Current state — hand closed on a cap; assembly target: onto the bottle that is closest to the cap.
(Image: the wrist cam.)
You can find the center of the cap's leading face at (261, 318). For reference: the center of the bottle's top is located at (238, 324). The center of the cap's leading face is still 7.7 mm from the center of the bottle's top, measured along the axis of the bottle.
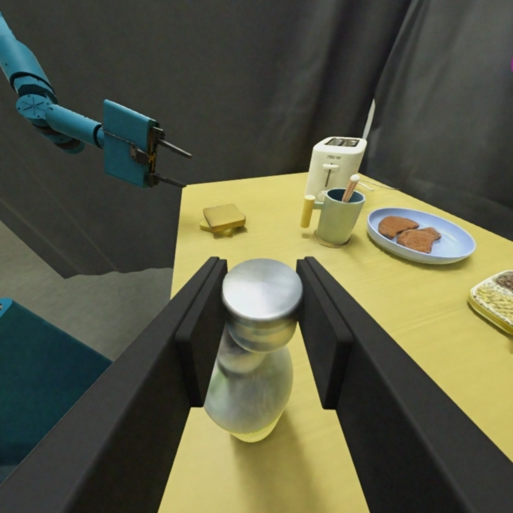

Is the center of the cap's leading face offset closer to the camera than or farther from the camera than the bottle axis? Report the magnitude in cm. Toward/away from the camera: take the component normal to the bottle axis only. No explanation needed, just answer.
closer, 0.26 cm
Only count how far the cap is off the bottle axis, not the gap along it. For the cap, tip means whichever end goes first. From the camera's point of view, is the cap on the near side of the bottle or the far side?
The near side.
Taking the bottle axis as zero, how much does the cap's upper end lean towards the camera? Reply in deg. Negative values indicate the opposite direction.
-4
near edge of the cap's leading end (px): (267, 354)
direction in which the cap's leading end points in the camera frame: [0.02, 0.79, 0.61]
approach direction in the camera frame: [0.02, 0.74, 0.67]
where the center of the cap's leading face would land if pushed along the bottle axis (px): (261, 327)
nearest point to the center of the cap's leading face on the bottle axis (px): (236, 316)
